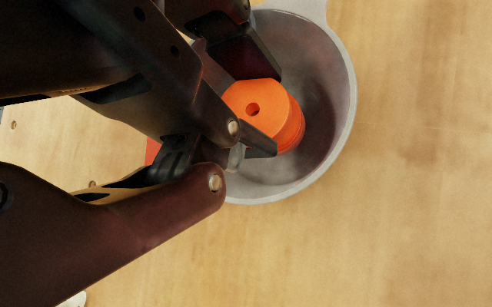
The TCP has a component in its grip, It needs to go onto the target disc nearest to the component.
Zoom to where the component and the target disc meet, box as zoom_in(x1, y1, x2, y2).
zoom_in(180, 50, 320, 190)
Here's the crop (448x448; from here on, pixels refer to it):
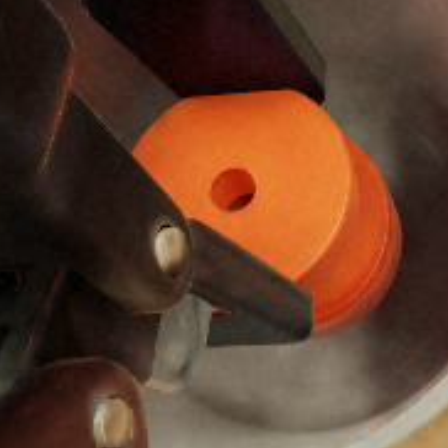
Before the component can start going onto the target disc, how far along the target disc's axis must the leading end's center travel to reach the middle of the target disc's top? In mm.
9.2 mm
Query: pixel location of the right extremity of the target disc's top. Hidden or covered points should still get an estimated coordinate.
(392, 215)
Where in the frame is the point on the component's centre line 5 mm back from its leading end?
(237, 200)
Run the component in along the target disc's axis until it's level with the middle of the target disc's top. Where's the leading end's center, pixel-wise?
(259, 225)
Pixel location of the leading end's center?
(244, 212)
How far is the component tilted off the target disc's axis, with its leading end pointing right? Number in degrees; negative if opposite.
-3
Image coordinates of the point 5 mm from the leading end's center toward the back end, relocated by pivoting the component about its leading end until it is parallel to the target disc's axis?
(235, 205)
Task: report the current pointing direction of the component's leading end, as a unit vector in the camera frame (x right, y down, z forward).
[0.28, 0.25, 0.93]
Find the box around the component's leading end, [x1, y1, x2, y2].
[139, 111, 359, 321]
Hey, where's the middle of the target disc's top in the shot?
(282, 224)
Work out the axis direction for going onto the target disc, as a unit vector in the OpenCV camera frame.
[0.33, 0.10, 0.94]
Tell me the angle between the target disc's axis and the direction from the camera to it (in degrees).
20
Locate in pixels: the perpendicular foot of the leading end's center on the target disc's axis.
(268, 211)
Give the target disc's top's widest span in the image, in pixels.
217
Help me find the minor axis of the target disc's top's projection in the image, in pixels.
201
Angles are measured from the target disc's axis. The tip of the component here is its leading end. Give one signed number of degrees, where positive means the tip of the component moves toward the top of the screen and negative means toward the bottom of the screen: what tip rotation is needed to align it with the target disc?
8
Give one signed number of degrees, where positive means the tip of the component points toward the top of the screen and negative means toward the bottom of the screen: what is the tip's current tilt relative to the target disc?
-8
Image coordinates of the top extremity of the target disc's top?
(281, 121)
